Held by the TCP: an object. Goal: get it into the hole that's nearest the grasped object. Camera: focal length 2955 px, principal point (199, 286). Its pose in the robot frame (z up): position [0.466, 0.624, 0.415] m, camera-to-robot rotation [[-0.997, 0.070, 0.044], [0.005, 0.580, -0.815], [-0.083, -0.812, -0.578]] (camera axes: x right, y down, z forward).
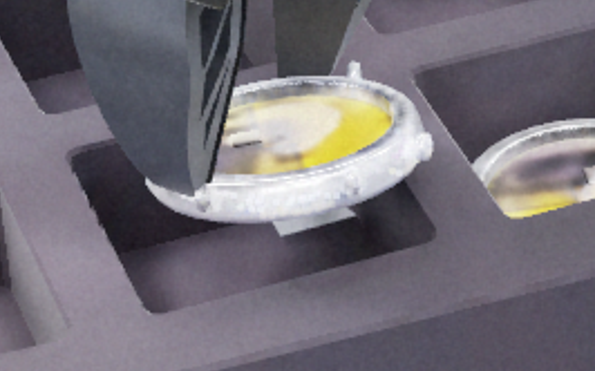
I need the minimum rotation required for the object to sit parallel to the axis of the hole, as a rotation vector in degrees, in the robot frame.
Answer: [-10, -4, 0]
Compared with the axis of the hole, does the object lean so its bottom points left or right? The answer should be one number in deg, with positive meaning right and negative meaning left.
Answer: 4
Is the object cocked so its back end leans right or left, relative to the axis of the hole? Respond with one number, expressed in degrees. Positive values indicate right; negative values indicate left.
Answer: -4
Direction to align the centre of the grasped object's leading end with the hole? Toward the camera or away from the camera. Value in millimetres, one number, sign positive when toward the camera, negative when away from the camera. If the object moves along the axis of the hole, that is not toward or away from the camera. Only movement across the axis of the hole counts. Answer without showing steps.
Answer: -3
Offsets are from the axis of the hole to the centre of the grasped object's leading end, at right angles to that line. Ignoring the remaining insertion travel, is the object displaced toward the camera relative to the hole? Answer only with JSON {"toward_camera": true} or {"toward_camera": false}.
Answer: {"toward_camera": true}
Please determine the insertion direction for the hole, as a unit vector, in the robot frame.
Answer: [0.00, 0.00, -1.00]
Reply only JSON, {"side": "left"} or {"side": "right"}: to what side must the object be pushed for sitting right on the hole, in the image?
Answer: {"side": "left"}
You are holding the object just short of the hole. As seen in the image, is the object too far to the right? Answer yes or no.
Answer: Yes
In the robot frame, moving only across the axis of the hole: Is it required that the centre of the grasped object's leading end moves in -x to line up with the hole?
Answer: no
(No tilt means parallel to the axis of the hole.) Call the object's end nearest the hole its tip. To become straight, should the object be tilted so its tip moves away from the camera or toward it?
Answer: It should be tilted so its tip moves away from the camera.
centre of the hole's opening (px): (249, 197)
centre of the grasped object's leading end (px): (286, 167)
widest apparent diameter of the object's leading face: 277 px
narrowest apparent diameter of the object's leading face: 109 px
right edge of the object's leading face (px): (424, 147)
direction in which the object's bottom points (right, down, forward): [0.15, 0.89, 0.43]
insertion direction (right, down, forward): [0.08, 0.81, 0.58]
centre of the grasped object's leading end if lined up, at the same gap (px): (246, 163)
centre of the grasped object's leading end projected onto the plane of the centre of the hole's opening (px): (289, 201)
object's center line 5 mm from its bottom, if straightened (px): (285, 146)
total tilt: 11°
